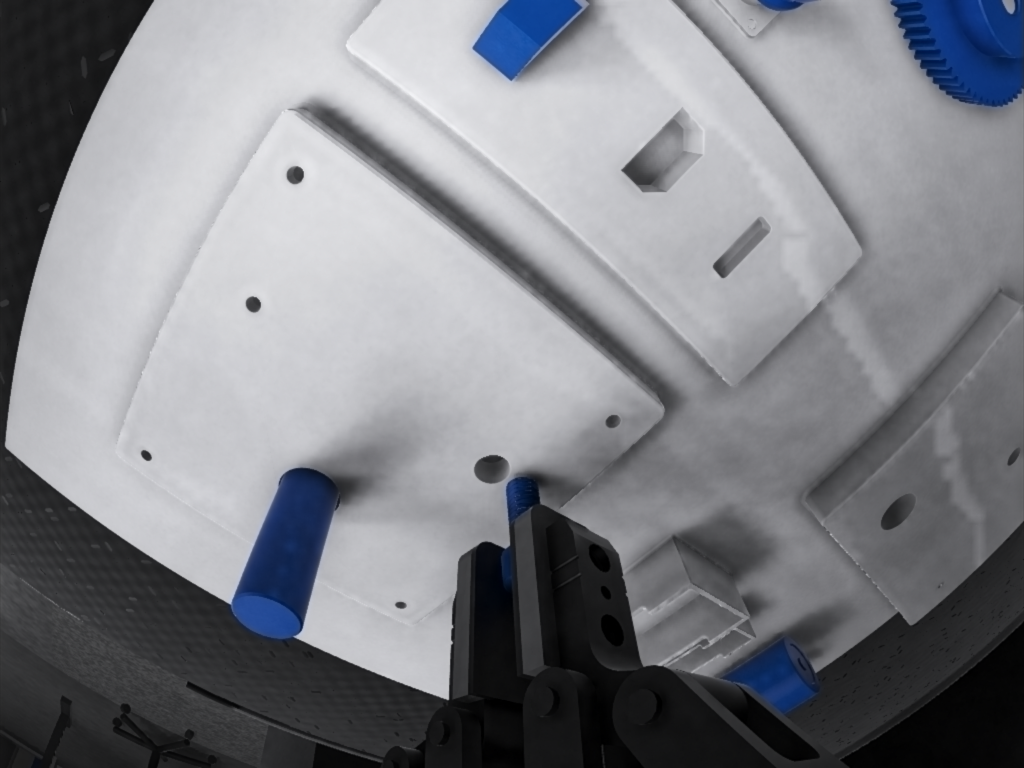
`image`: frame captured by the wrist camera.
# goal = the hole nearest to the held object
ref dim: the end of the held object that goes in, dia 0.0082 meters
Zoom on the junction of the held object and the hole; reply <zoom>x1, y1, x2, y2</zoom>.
<zoom>460, 430, 590, 560</zoom>
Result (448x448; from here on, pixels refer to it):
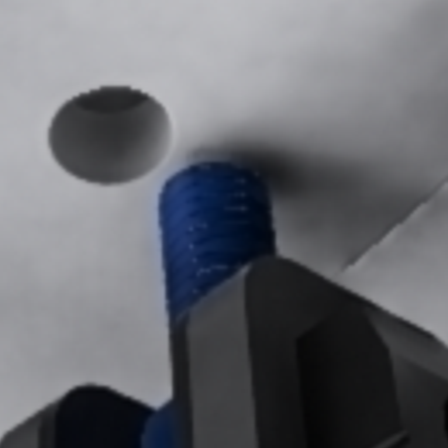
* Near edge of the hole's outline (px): (106, 88)
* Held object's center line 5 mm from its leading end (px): (219, 247)

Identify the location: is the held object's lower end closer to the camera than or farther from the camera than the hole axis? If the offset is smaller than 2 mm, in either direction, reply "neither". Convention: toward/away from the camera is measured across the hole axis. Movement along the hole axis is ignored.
Farther

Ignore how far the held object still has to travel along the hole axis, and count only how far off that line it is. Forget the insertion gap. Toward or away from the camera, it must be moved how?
Toward the camera
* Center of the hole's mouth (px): (111, 137)
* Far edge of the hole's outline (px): (117, 184)
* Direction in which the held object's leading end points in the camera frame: [-0.07, -0.64, 0.77]
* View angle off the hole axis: 38 degrees
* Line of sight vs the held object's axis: 51 degrees

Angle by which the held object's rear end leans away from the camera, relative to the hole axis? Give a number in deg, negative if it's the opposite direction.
11
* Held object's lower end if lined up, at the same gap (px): (112, 150)
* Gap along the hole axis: 1.5 mm
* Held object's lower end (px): (213, 193)
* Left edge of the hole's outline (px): (50, 142)
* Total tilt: 11 degrees
